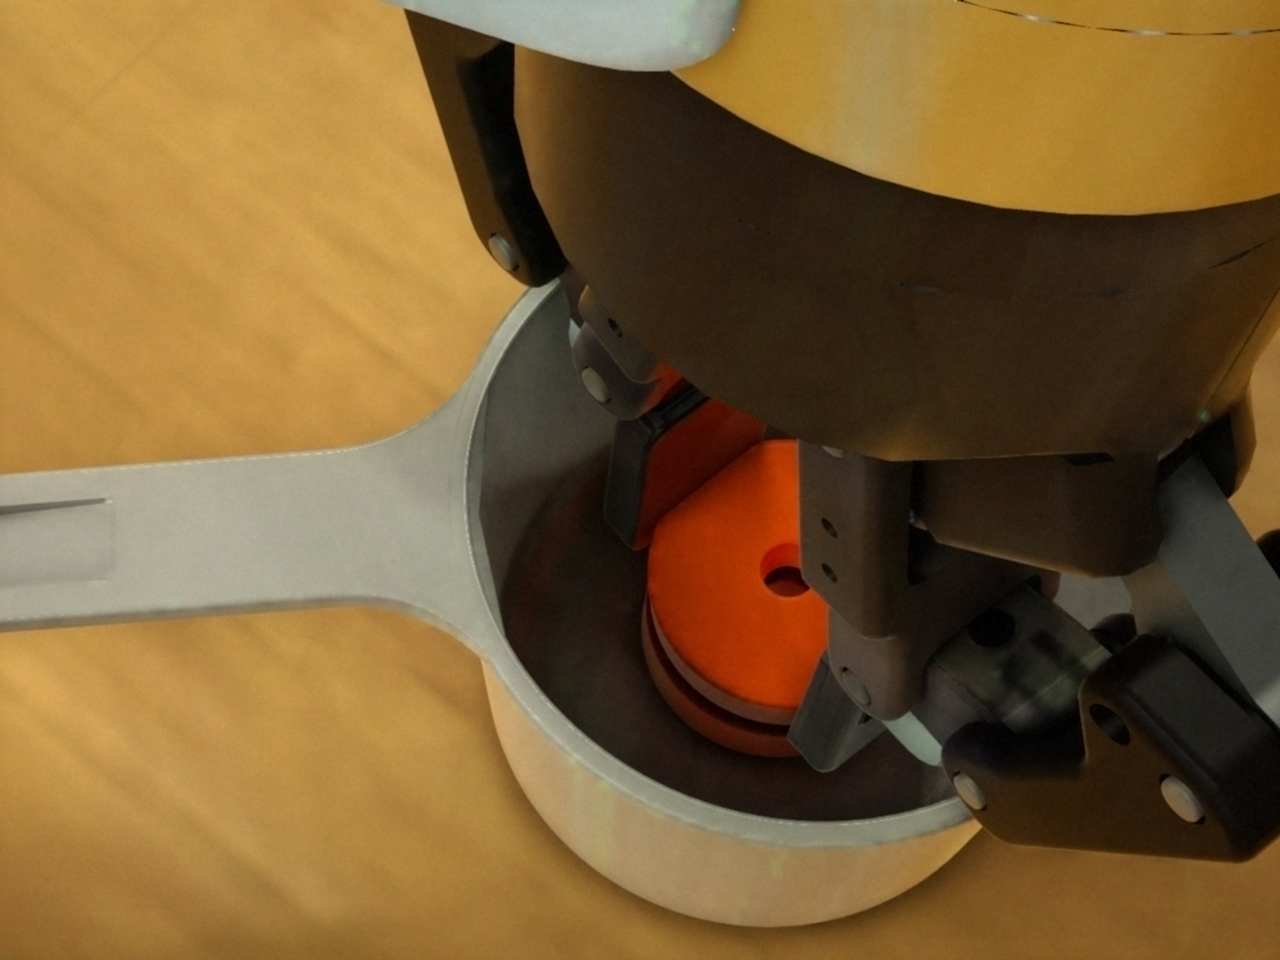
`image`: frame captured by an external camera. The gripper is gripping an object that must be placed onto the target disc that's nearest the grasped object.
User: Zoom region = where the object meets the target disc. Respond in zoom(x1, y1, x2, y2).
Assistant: zoom(440, 370, 980, 910)
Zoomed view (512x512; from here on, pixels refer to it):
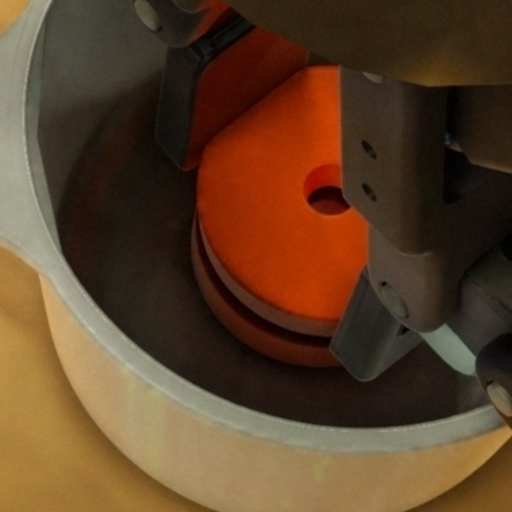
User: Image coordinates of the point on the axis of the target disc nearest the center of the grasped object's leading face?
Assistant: (328, 209)
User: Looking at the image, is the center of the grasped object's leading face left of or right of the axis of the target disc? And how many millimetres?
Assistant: Right, 0.3 mm
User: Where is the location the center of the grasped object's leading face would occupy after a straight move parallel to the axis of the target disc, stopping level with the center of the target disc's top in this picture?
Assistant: (325, 226)
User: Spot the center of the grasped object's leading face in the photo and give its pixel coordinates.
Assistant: (330, 211)
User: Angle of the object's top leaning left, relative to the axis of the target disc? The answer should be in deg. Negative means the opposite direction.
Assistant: 4
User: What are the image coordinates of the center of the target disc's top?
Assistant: (324, 224)
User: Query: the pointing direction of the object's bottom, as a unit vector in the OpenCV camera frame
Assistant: [0.03, 0.33, 0.94]
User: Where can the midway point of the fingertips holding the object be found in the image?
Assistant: (315, 219)
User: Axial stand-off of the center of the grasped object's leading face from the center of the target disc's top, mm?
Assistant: 5.7 mm
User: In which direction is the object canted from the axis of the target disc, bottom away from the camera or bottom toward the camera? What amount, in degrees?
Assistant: Away, 6°
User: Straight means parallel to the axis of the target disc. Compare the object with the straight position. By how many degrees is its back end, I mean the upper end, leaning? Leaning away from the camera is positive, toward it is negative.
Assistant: -6°
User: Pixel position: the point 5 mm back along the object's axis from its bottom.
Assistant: (330, 200)
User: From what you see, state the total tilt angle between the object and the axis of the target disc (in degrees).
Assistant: 7°
